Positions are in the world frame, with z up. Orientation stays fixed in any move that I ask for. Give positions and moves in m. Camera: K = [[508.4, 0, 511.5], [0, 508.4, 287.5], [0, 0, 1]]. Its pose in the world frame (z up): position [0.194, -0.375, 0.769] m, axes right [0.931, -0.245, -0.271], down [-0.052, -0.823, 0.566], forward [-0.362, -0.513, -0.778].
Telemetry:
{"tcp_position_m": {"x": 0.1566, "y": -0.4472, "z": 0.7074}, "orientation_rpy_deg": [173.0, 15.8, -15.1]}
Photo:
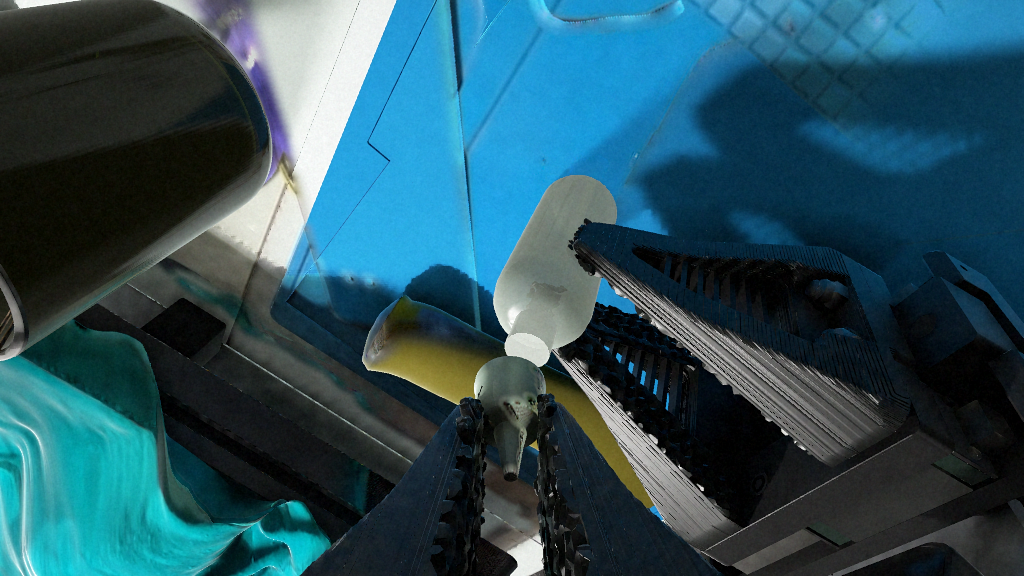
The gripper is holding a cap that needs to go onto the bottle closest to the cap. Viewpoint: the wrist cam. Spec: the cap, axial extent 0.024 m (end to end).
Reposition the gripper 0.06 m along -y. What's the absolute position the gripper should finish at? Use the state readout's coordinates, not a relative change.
{"x": 0.1566, "y": -0.5072, "z": 0.7074}
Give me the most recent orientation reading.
[173.0, 15.8, -15.1]
